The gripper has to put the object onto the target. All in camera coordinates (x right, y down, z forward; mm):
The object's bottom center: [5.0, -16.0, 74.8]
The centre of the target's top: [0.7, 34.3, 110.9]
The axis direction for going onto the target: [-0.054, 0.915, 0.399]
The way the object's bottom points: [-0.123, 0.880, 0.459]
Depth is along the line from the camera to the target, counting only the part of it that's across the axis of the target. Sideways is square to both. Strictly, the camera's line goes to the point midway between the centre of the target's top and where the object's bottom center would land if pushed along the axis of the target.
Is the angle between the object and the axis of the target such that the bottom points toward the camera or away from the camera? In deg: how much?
Away, 4°

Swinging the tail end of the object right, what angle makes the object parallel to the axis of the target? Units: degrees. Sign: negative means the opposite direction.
-4

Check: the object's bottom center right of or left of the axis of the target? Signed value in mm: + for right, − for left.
+1.9

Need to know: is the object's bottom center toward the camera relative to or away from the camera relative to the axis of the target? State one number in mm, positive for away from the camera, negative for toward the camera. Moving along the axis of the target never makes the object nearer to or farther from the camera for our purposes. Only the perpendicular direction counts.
-13.0
